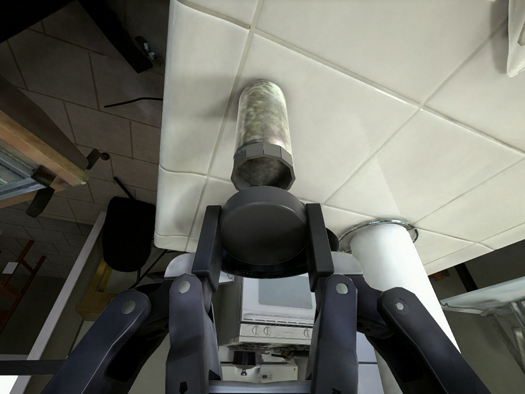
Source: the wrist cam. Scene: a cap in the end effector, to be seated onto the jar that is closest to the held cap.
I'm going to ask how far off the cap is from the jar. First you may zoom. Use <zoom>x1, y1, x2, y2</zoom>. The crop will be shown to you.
<zoom>200, 140, 340, 280</zoom>
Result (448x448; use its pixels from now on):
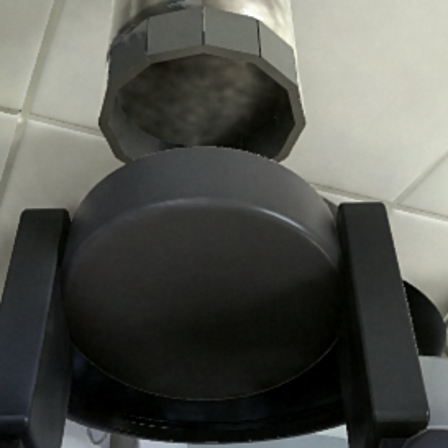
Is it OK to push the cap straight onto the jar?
No. Tilt the cap's tail end 13.5 degrees away from the camera, pivoting on its leading end. Then guide it straight on.
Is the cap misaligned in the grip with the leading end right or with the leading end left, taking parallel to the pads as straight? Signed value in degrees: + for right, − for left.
-0.1
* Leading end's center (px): [203, 255]
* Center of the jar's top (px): [202, 124]
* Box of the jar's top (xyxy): [99, 45, 305, 188]
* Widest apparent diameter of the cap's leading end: 271 px
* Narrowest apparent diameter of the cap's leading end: 198 px
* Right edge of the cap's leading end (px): [339, 255]
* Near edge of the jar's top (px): [201, 45]
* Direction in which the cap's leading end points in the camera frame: [0.00, -0.62, 0.78]
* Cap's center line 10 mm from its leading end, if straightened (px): [203, 308]
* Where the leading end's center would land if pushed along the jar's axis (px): [202, 125]
